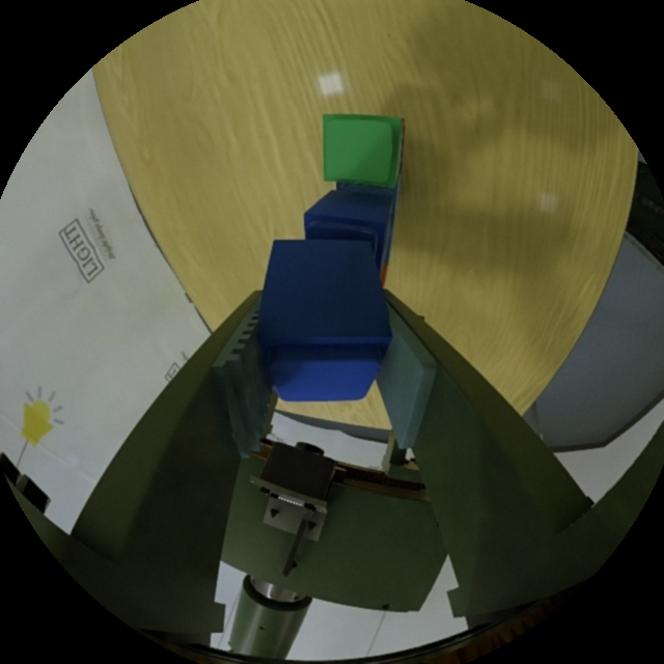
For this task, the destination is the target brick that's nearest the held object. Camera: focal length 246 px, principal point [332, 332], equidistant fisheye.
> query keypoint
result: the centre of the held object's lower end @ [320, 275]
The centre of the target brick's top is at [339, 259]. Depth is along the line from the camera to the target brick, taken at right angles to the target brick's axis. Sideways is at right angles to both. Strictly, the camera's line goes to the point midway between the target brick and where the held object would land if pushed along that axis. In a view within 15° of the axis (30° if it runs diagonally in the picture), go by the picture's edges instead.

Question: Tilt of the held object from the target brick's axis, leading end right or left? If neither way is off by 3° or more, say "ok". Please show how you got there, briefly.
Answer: Leading end at [320, 275]
30 mm back along its center line: [322, 343]
If it were straight, that would be at [288, 333]
The difference has a component of 35.4 px right
At about 3.44 px/mm, that's 35.4 / 3.44 = 10.3 mm
Its tail end leans asin(10.3 / 30) = 20° that way, so its leading end points left
So: Left

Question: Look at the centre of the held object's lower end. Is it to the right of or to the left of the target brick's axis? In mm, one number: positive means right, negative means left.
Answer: -3.3

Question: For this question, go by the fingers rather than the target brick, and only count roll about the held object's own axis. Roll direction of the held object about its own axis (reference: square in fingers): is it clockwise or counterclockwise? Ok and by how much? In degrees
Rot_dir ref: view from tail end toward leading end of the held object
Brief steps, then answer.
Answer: Across its leading end, its midline runs from [277, 275] to [363, 276]
Square in the fingers, that would run from [277, 276] to [363, 275]
So it's rolled about 1° clockwise
So: 1° clockwise

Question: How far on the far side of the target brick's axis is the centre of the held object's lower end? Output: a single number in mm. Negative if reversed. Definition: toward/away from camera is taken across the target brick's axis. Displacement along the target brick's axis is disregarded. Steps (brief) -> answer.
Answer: Leading end at [320, 275], target brick at [339, 259]
Gap along the axis ≈ 9.5 mm
Pushed straight on, it lands at [328, 262]
Its miss has a component of 7.9 px to the far side
Scale that way ≈ 2.06 px/mm
Offset = 7.9 / 2.06 = 3.8 mm
So: 3.8

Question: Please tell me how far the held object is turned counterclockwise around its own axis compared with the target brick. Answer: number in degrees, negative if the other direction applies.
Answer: -4

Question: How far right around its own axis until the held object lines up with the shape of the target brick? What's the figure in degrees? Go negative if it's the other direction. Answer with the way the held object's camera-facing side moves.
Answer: -4

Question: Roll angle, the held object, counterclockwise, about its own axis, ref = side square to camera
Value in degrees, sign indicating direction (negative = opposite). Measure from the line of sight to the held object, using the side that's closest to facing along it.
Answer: -3

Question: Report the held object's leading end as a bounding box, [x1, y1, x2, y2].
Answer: [273, 239, 370, 304]

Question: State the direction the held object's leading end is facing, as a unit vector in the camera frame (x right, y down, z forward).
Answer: [-0.05, -0.82, 0.58]

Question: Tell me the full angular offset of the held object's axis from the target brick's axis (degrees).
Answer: 20
